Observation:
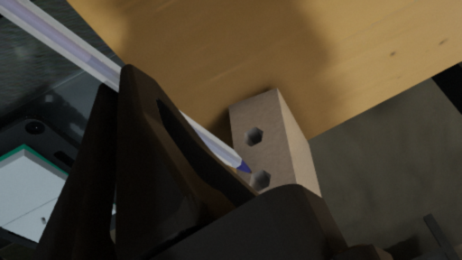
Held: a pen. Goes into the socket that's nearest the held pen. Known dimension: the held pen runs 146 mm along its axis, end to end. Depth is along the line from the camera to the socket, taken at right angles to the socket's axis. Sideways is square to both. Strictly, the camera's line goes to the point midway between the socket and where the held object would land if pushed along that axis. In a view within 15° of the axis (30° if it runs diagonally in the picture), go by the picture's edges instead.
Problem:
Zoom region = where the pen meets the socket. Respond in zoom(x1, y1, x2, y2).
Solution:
zoom(190, 130, 290, 230)
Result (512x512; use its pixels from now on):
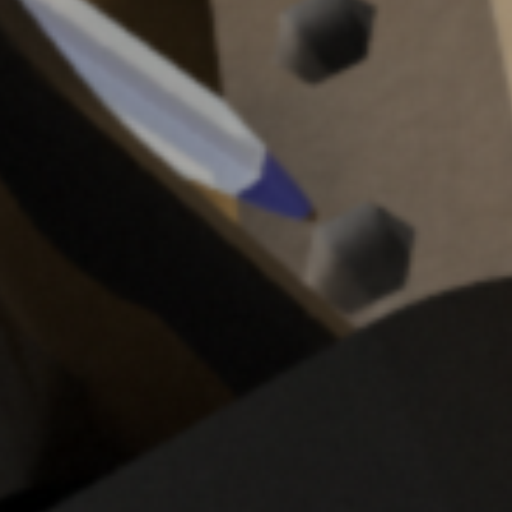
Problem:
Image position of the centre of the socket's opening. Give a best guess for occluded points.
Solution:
(359, 257)
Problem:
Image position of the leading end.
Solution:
(313, 217)
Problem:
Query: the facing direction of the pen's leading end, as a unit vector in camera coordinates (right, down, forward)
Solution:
[0.53, 0.41, 0.74]
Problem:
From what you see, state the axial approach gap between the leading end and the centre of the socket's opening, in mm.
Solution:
4
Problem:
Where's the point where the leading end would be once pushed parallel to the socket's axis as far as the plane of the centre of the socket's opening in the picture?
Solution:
(331, 238)
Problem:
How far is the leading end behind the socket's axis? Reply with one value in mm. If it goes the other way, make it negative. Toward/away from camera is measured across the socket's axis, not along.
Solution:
4
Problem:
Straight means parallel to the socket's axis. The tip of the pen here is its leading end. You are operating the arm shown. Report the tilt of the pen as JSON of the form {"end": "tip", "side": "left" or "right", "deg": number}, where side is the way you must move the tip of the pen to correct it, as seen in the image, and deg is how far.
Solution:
{"end": "tip", "side": "left", "deg": 9.7}
